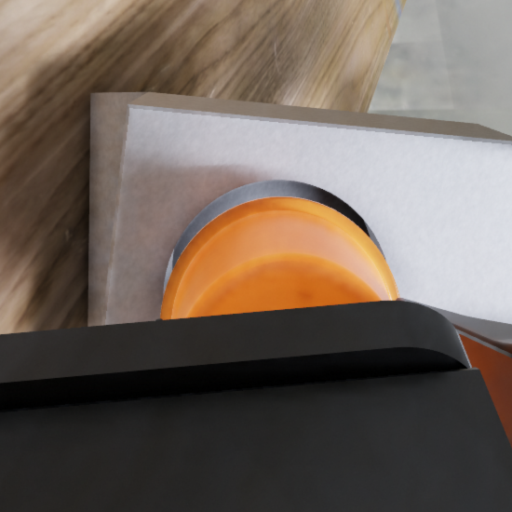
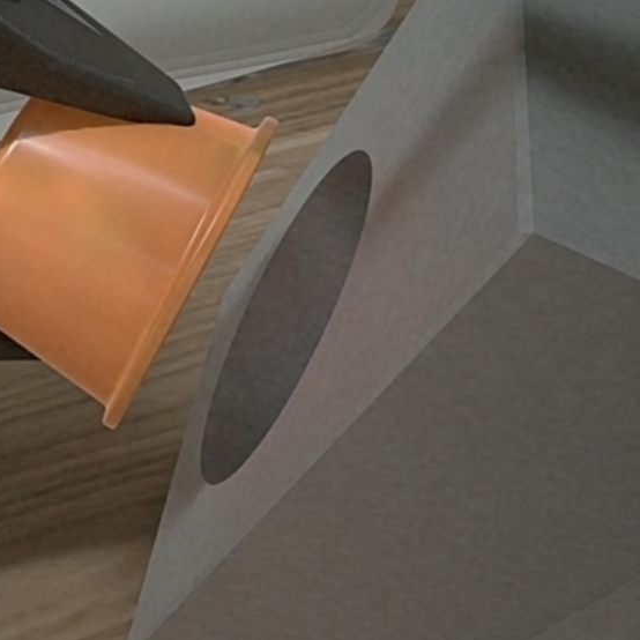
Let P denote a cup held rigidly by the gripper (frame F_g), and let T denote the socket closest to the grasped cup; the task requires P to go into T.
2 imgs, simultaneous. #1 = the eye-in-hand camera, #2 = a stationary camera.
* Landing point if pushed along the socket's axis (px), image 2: [279, 314]
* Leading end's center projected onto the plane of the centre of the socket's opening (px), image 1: [277, 295]
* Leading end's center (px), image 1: [281, 322]
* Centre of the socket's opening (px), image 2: [279, 315]
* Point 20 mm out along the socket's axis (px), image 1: [282, 330]
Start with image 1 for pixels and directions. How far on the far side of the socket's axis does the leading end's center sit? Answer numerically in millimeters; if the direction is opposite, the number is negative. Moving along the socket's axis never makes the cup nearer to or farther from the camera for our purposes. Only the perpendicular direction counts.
-0.3
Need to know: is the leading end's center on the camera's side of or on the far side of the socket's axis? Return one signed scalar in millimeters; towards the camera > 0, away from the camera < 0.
0.3
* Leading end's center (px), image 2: [195, 277]
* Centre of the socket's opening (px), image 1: [278, 296]
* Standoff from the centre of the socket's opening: 16.4 mm
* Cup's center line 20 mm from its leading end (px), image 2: [98, 225]
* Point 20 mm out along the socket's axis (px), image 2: [177, 269]
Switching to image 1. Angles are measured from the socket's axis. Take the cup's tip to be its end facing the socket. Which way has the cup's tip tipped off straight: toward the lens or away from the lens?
Away from the lens, by 7°.
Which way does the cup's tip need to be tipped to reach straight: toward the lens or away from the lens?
Toward the lens, by 7°.
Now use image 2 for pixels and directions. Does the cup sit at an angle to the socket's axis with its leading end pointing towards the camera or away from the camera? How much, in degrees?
6 deg towards
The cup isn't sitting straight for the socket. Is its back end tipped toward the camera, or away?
Away
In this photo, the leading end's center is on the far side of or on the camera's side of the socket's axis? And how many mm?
0.3 mm to the far side
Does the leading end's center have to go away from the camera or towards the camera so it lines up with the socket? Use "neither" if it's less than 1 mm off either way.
neither
